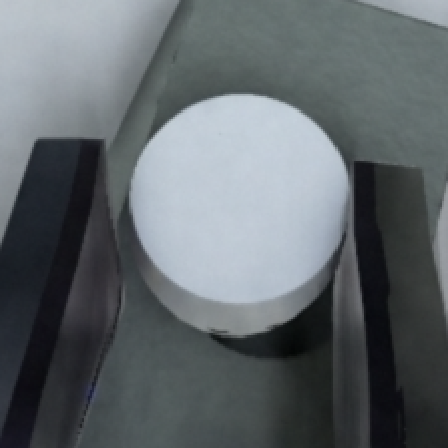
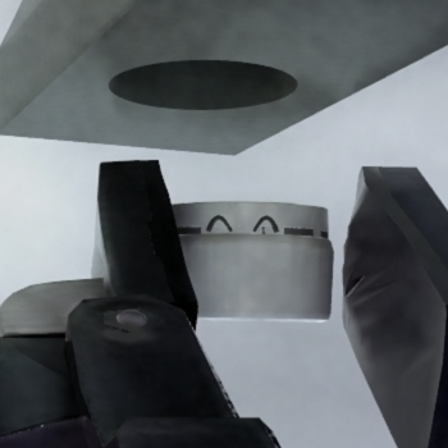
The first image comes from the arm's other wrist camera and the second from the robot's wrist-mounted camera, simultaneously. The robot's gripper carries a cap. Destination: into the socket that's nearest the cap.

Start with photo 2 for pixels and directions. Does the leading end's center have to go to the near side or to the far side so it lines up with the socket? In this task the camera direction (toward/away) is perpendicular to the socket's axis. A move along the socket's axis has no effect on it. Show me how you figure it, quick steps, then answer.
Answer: Leading end at (240,208), socket at (202,86)
Gap along the axis ≈ 15.5 mm
Pushed straight in, it lands at (241,84)
Its miss has a component of 1.3 px to the near side
Scale that way ≈ 2.16 px/mm
Offset = 1.3 / 2.16 = 0.6 mm
Final answer: Far side
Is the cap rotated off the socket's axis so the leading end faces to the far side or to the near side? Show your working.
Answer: If it were straight, the cap would be seen about 79° from end-on
It's seen about 85° from end-on
Its tail end leans 85 - 79 = 6° to the far side, so its leading end points to the near side
Final answer: Near side
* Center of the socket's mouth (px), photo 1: (272,255)
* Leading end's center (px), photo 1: (237,237)
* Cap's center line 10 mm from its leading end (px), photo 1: (240,205)
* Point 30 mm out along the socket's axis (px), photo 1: (292,194)
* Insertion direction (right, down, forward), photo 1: [-0.12, 0.42, 0.90]
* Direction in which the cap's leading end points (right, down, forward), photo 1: [-0.11, 0.51, 0.85]
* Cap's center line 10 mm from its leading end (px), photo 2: (240,290)
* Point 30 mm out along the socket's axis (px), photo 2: (200,327)
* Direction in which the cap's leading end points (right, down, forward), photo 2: [0.02, -1.00, 0.07]
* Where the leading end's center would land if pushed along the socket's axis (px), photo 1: (232,264)
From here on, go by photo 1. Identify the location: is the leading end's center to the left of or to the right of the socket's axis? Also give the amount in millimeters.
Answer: Left, 4.6 mm
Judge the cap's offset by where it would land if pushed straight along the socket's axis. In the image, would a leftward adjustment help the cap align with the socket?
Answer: No
